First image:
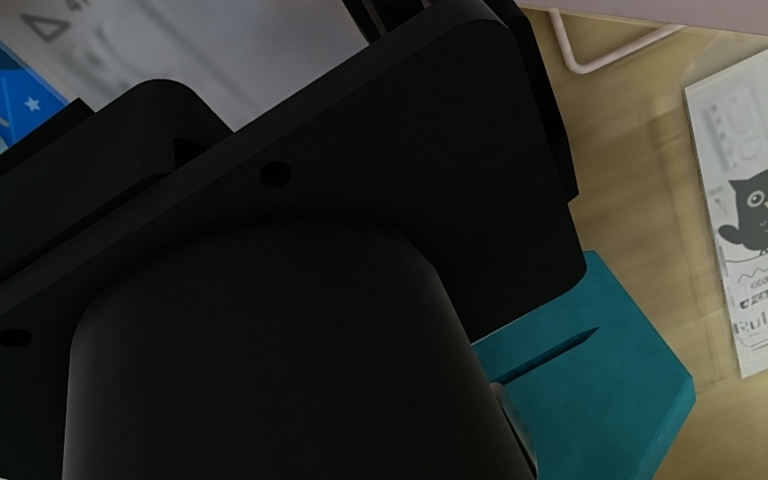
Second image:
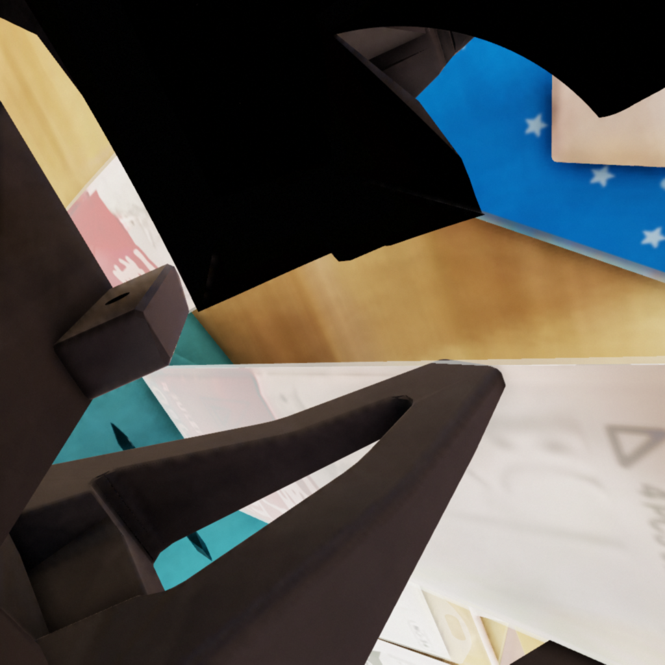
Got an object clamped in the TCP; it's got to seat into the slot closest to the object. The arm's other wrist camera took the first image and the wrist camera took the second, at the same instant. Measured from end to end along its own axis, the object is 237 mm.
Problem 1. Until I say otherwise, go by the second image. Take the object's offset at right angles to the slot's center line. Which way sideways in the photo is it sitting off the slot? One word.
right
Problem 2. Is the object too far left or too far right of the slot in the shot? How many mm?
Right, 9.7 mm
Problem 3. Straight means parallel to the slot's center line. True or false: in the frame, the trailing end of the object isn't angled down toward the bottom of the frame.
True
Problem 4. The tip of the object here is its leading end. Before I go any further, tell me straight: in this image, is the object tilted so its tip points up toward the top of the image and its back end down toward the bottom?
No
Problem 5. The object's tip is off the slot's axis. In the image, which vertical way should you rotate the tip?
Up
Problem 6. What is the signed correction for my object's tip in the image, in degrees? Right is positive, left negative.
7°
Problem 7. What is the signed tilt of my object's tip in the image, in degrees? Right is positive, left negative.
-7°
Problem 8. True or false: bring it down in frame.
True
